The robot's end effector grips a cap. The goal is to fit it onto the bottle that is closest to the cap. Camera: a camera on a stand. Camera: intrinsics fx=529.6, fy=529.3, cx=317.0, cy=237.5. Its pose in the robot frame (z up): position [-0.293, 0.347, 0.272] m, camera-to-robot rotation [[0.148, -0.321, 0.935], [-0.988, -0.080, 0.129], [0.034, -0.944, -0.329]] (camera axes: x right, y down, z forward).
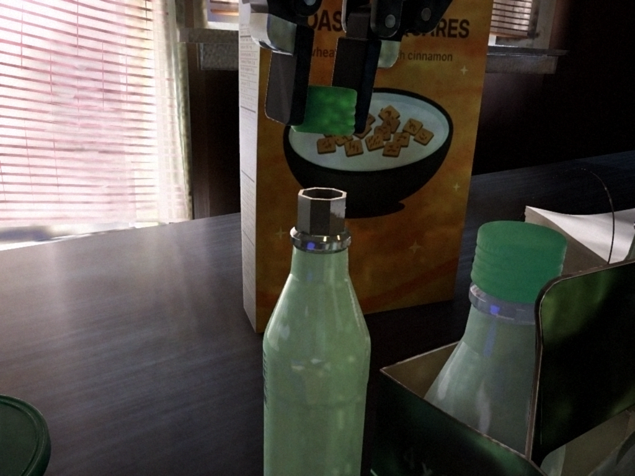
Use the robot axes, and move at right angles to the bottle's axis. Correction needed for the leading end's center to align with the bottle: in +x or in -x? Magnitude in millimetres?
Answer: -x, 8.6 mm

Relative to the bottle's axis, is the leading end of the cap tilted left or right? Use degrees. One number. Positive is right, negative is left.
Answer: -2

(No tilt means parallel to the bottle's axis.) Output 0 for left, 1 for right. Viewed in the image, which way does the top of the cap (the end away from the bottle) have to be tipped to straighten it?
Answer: 0

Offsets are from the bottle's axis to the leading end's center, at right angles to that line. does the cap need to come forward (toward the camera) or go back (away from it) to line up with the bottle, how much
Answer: forward, 8.8 mm

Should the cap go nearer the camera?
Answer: Yes

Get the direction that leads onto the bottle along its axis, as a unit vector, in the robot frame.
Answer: [0.00, 0.00, -1.00]

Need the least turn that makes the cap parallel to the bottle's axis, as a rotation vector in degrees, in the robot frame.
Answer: [-1, -7, 0]

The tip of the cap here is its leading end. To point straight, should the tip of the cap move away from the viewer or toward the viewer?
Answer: away
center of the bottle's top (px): x=322, y=193
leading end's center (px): x=322, y=133
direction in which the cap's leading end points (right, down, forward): [-0.08, 0.97, 0.21]
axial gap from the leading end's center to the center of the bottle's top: 23.0 mm
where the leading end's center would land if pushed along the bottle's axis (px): x=320, y=188
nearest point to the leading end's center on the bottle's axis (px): x=324, y=136
